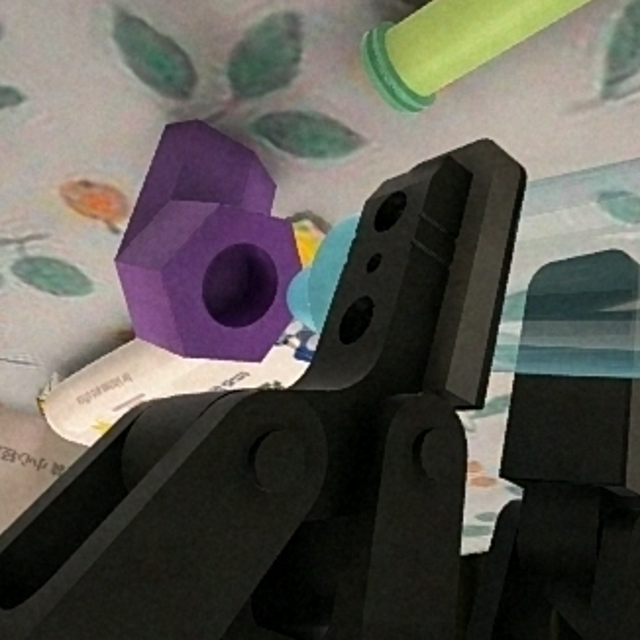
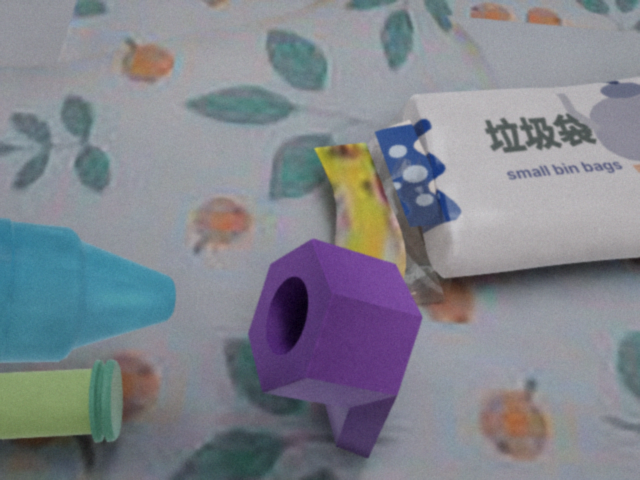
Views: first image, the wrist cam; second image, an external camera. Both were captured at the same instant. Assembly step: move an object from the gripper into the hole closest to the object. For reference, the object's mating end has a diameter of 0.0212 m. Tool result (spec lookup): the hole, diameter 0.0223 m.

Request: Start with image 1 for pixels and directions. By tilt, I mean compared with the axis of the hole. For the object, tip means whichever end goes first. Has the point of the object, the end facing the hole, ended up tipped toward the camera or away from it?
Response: Away from it
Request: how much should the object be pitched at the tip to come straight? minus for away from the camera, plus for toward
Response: +5°
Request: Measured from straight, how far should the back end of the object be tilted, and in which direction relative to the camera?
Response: 5°, away from the camera
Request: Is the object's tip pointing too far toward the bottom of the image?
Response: Yes
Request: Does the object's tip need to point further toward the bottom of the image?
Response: No
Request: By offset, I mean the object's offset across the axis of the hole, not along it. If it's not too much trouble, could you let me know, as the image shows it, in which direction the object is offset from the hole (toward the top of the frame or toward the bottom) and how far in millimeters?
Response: Toward the top of the frame, 0.7 mm
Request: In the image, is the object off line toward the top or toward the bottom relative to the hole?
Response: Toward the top
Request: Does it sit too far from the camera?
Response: No.
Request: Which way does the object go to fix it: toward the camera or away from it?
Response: Away from the camera, 3.3 mm.
